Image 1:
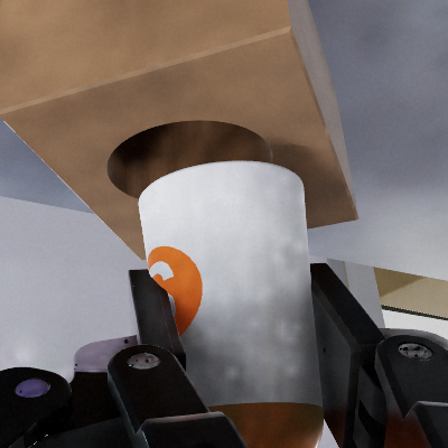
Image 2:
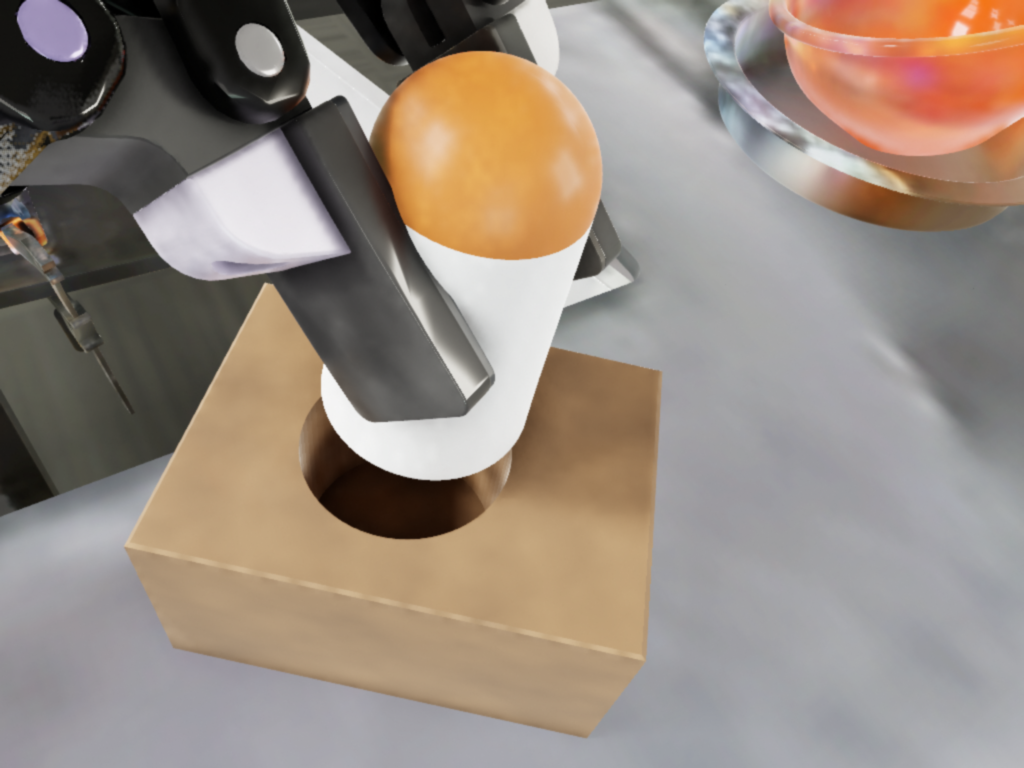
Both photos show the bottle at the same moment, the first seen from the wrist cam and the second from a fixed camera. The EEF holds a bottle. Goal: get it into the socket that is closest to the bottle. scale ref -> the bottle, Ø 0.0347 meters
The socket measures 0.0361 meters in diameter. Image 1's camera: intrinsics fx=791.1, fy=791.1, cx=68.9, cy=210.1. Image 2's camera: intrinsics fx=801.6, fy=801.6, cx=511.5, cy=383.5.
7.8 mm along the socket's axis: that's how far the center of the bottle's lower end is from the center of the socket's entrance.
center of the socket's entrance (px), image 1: [188, 166]
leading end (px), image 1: [219, 194]
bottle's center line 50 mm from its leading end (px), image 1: [246, 435]
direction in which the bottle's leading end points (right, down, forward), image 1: [-0.03, -0.92, 0.38]
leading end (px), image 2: [426, 392]
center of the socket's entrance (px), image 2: [407, 444]
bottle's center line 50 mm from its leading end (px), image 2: [491, 149]
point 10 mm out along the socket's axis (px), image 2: [410, 409]
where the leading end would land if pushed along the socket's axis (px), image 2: [423, 419]
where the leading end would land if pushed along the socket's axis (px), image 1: [216, 163]

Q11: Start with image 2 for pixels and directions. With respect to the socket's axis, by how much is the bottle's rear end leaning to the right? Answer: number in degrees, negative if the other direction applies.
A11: 6

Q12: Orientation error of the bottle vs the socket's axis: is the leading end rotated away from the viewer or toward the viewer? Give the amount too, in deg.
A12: away, 1°

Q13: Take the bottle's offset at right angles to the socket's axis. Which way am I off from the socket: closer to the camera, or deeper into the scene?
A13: Deeper into the scene.

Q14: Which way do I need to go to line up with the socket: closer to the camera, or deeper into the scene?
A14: Closer to the camera.
